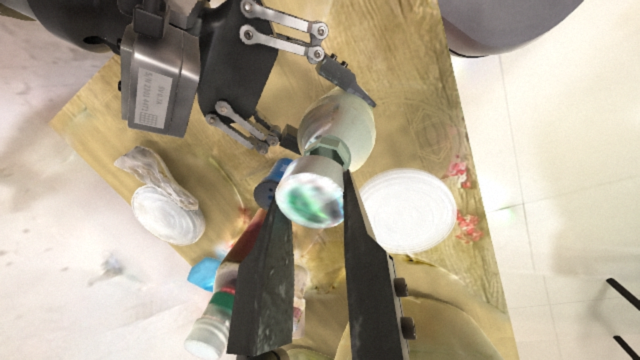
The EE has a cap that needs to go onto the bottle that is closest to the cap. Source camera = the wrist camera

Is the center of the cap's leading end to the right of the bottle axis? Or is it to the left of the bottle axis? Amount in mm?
right, 0.1 mm
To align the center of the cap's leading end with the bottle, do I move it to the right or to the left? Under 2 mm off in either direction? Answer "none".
none
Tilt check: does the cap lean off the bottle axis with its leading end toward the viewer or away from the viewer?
toward
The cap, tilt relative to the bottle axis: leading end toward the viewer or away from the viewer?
toward
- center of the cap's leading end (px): (317, 183)
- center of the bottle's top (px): (323, 165)
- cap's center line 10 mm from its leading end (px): (313, 198)
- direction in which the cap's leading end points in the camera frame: [0.15, -0.61, 0.78]
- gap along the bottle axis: 19.4 mm
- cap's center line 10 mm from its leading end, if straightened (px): (313, 195)
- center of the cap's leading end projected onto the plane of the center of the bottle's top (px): (324, 165)
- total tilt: 9 deg
